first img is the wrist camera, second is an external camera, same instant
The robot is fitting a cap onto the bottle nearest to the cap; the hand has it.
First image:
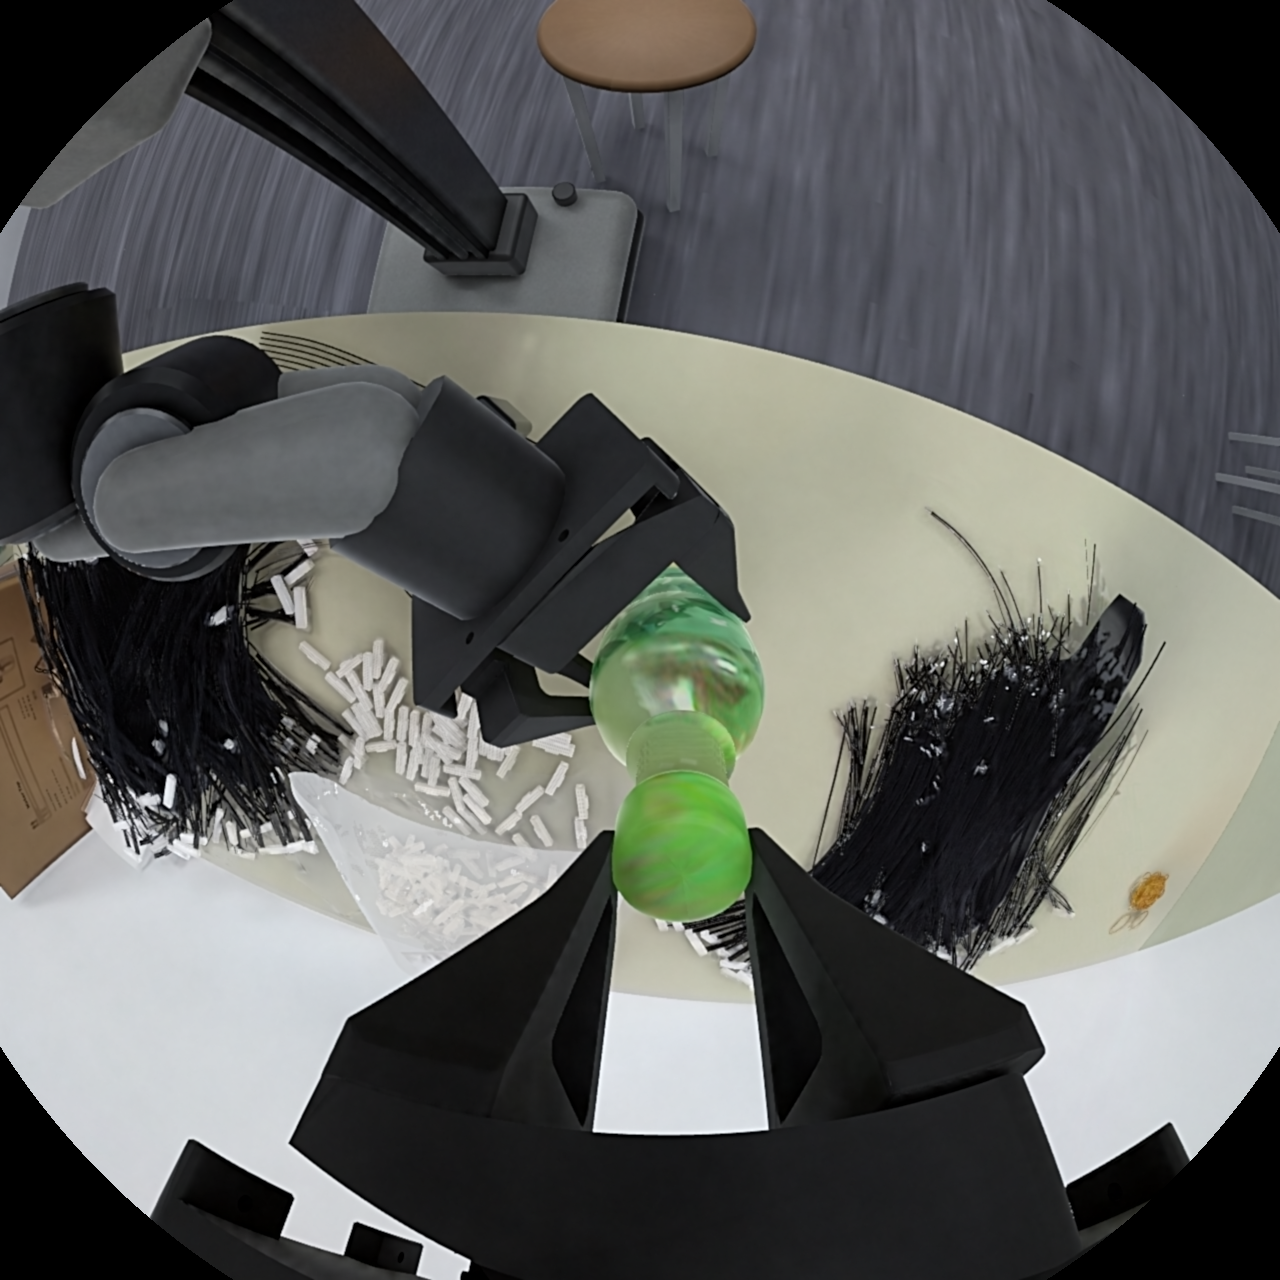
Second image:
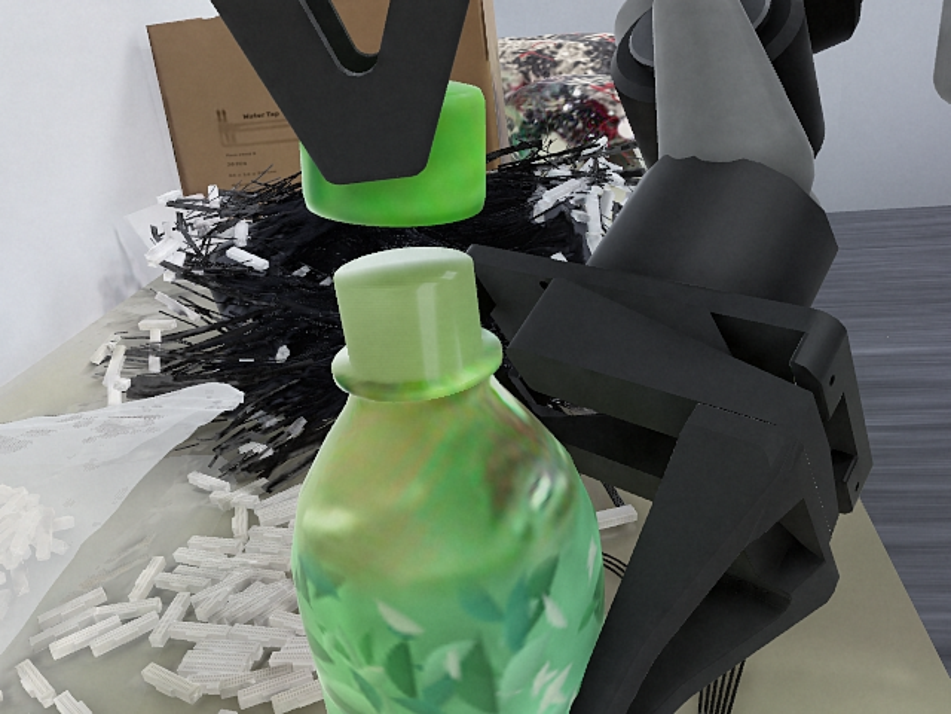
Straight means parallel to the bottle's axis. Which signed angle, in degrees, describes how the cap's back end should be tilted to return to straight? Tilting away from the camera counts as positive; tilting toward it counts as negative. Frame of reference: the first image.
+7°
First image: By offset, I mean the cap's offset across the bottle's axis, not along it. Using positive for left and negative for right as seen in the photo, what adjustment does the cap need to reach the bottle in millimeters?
-1 mm
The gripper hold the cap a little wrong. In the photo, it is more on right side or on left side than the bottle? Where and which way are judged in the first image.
Left side
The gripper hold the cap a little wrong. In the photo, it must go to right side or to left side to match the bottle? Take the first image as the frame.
Right side
